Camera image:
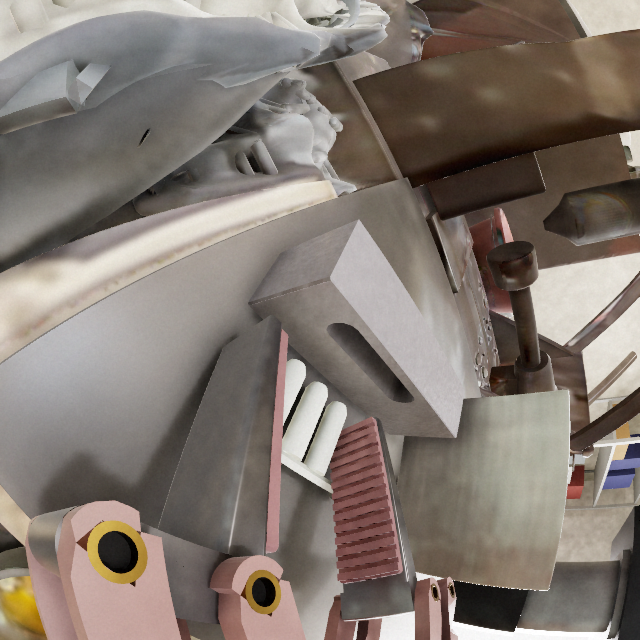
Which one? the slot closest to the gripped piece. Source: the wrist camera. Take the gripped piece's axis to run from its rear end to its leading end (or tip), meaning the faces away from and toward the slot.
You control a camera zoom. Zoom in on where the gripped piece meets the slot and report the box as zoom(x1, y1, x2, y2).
zoom(130, 240, 410, 520)
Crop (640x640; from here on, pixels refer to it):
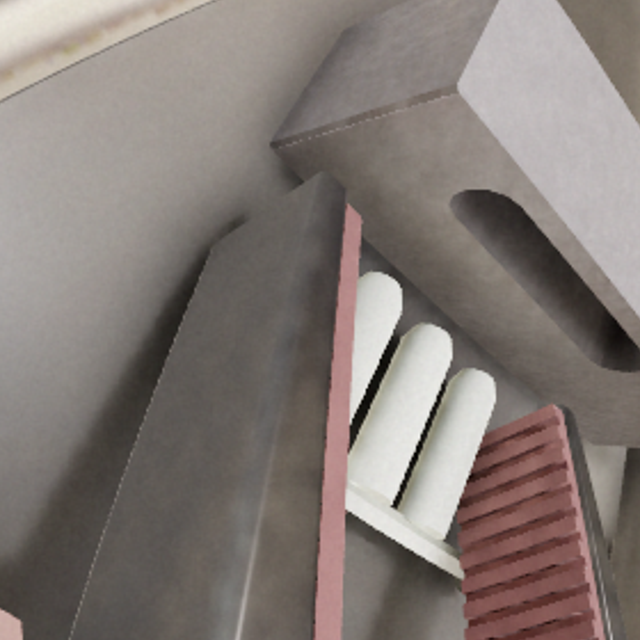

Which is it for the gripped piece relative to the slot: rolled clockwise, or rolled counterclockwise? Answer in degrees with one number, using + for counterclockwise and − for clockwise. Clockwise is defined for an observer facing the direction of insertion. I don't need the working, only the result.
0.4

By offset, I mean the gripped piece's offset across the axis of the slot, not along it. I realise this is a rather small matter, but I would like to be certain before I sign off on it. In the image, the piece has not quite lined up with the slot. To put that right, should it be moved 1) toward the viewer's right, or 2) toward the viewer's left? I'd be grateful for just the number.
1

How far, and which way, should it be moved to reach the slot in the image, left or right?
20.8 mm right

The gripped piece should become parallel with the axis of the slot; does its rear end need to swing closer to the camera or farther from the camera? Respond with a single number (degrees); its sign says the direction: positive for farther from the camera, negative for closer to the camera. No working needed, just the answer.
5.6

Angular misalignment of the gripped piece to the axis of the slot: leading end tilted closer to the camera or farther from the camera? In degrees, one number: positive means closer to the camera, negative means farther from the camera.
-5.6

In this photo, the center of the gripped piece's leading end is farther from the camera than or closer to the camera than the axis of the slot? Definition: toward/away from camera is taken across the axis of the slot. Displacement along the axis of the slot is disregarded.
Farther

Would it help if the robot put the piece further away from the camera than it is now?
No
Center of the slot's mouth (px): (561,295)
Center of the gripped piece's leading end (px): (408,310)
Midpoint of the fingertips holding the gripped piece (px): (414,342)
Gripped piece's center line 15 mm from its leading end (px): (370,393)
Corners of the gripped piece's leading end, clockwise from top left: (293,214), (326,204), (505,388), (471,388)
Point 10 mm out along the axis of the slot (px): (542,353)
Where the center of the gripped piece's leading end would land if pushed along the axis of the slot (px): (429,264)
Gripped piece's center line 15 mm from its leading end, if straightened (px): (369,396)
